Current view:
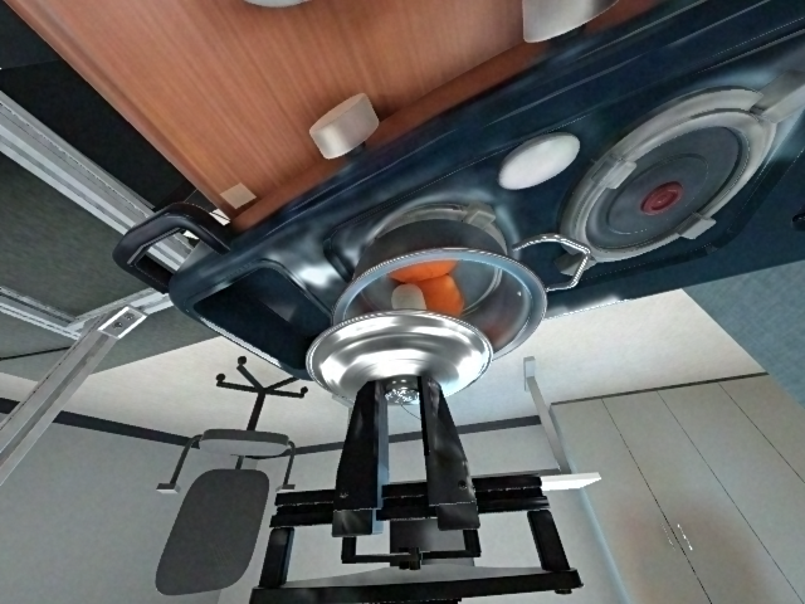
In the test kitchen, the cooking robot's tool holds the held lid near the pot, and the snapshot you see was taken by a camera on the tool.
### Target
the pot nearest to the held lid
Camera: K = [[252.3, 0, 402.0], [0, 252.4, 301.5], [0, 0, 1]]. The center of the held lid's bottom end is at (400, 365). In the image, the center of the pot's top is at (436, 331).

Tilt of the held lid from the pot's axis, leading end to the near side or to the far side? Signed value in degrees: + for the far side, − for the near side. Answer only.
3

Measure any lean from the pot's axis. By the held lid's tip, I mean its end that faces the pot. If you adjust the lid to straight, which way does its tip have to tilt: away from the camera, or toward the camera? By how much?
Toward the camera, 3 degrees

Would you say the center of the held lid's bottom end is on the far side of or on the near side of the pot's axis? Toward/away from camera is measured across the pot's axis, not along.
far side

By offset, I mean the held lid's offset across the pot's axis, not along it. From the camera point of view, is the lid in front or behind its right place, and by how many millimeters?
Behind, 20 mm

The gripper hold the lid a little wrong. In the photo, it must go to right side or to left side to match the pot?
Right side

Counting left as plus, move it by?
-19 mm

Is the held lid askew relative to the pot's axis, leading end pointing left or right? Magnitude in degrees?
1° left
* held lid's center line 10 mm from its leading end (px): (401, 383)
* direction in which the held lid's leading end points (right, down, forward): [-0.05, -0.73, 0.68]
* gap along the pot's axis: 6 mm
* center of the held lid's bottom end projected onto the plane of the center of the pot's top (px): (400, 354)
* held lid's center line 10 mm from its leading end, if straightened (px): (400, 383)
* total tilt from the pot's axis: 3°
